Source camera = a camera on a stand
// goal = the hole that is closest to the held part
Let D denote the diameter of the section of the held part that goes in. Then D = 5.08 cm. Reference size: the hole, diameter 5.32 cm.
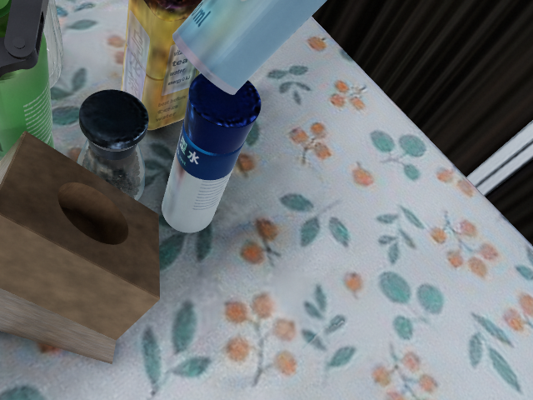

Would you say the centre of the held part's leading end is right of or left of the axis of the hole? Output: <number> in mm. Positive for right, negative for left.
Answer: -11.7

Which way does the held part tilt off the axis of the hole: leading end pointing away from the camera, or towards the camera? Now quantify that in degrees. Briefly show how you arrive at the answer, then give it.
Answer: If it were straight, the held part would be seen about 79° from end-on
It's seen about 79° from end-on
Its tail end leans 79 - 79 = 0°
So: 0 degrees

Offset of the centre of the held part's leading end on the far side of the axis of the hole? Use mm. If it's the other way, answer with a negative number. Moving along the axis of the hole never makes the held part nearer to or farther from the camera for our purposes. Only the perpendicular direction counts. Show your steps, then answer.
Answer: Leading end at (204, 64), hole at (94, 212)
Gap along the axis ≈ 117.7 mm
Pushed straight in, it lands at (89, 191)
Its miss has a component of 13.0 px away from the camera
Scale that way ≈ 0.77 px/mm
Offset = 13.0 / 0.77 = 16.9 mm
So: 16.9

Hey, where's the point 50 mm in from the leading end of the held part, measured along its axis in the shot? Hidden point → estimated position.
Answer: (261, 2)

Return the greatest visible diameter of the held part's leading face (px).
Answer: 86 px

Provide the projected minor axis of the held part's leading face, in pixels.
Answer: 16 px

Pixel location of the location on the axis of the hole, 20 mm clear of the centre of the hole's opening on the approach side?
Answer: (113, 192)

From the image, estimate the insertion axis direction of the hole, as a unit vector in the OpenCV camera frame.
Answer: [-0.70, 0.65, 0.29]

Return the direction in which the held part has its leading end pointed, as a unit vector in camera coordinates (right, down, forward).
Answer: [-0.70, 0.65, 0.29]
